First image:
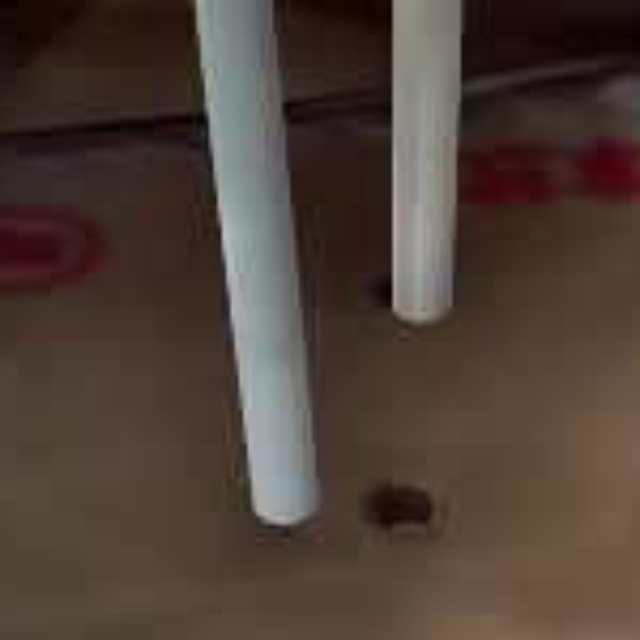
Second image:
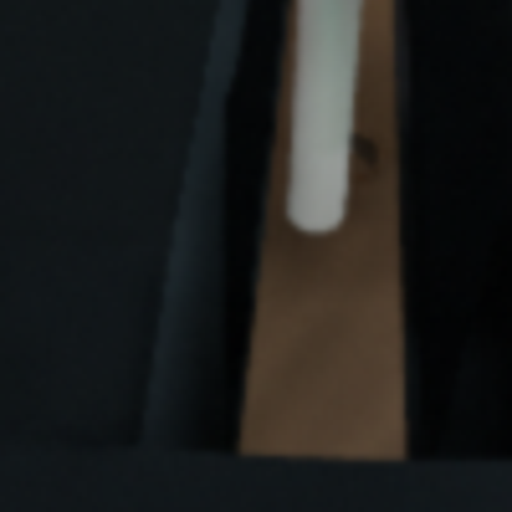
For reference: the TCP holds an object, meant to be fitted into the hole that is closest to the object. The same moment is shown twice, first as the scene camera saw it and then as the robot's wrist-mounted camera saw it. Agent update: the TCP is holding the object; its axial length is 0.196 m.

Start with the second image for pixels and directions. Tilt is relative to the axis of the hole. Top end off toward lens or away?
away
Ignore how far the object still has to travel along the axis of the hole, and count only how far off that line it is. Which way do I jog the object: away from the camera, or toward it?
away
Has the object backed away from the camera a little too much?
No
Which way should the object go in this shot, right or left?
It should go right.
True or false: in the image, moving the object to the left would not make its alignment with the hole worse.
False
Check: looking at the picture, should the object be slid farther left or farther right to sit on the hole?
Farther right
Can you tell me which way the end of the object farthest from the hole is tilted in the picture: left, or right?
Left
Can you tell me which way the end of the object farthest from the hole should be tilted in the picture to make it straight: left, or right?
Right
